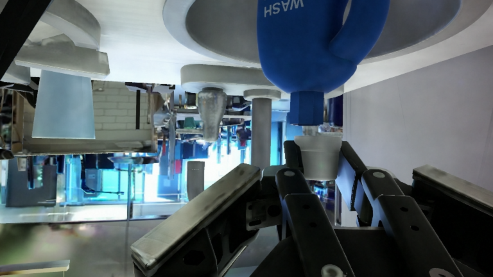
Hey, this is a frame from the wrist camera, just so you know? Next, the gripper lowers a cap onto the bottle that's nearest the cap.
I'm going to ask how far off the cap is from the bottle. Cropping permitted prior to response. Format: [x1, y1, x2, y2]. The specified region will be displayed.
[260, 120, 360, 220]
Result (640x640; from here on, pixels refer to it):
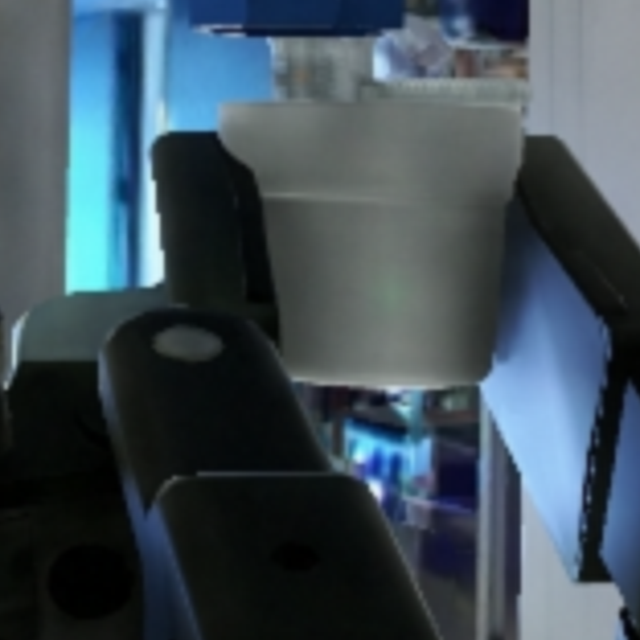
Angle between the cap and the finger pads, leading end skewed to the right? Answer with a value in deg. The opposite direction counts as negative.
+1
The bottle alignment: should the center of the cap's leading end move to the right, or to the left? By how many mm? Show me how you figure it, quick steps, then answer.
Leading end at [368, 105], bottle at [297, 32]
Gap along the axis ≈ 6.8 mm
Pushed straight on, it lands at [369, 25]
Its miss has a component of 71.7 px to the right
Scale that way ≈ 11.56 px/mm
Offset = 71.7 / 11.56 = 6.2 mm
Final answer: Left, 6.2 mm
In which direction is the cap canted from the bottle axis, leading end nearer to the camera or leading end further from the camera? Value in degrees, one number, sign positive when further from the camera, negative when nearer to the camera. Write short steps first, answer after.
If it were straight, the cap would be seen about 88° from end-on
It's seen about 88° from end-on
Its tail end leans 88 - 88 = 0°
Final answer: 0
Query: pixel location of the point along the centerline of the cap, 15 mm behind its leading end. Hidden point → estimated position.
[364, 280]
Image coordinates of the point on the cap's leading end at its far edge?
[365, 108]
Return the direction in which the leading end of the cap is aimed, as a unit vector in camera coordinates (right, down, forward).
[0.03, -1.00, 0.01]
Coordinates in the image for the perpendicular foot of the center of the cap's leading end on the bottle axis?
[296, 107]
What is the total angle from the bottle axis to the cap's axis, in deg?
0 deg
